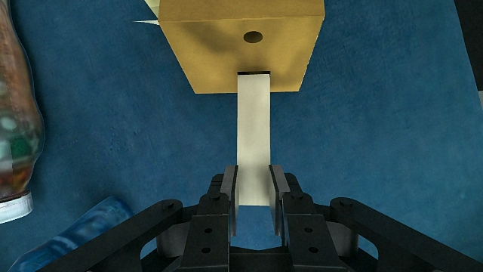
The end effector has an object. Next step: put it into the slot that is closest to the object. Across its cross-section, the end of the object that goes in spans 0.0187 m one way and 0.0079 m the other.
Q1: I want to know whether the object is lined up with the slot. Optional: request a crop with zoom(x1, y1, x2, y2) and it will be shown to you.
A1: zoom(140, 50, 290, 200)
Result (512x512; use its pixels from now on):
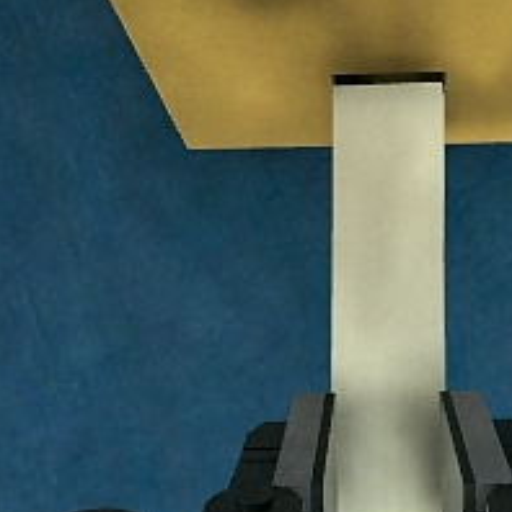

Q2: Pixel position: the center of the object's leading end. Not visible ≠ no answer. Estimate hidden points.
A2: [389, 90]

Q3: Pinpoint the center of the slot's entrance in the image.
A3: [389, 86]

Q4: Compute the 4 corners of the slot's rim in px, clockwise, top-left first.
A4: [330, 74], [447, 71], [444, 97], [334, 99]

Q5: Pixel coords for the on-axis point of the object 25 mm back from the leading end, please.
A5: [389, 231]

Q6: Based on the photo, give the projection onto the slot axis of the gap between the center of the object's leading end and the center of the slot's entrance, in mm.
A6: 3.0

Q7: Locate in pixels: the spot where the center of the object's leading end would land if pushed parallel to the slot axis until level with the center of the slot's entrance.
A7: [389, 75]

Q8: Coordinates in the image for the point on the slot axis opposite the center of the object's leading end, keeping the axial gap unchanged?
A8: [389, 101]

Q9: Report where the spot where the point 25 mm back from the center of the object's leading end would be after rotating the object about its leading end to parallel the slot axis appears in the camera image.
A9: [391, 224]

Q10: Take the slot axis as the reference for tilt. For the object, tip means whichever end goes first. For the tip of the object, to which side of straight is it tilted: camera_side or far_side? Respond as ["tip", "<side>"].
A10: ["tip", "camera_side"]

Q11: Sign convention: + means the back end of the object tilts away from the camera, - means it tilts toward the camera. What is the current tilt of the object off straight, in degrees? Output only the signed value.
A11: +11

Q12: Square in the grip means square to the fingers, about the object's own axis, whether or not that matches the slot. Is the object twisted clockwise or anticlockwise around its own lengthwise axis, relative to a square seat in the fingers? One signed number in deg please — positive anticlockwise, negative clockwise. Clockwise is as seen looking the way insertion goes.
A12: 6

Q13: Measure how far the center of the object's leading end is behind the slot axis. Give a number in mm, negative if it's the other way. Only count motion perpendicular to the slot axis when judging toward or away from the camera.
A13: -4.0

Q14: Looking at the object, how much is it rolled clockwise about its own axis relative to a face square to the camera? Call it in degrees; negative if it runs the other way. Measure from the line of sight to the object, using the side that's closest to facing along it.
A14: -5

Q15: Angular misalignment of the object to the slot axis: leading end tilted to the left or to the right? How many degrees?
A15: 1 degree right

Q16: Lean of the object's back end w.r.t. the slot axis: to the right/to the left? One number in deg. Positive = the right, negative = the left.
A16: -1
